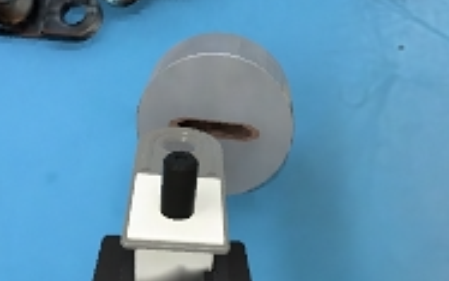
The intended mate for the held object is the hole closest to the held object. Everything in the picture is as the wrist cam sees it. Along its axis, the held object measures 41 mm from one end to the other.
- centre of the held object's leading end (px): x=180, y=128
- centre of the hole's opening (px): x=214, y=129
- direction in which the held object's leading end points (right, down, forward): [0.00, -0.49, 0.87]
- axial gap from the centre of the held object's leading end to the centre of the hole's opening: 0.0231 m
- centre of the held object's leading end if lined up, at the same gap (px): x=207, y=174
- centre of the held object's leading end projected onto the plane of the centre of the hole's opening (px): x=190, y=88
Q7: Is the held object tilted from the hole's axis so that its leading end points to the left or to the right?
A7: left
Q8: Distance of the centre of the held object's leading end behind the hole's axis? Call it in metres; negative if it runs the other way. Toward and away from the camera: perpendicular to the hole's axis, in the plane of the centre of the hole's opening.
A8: -0.0095
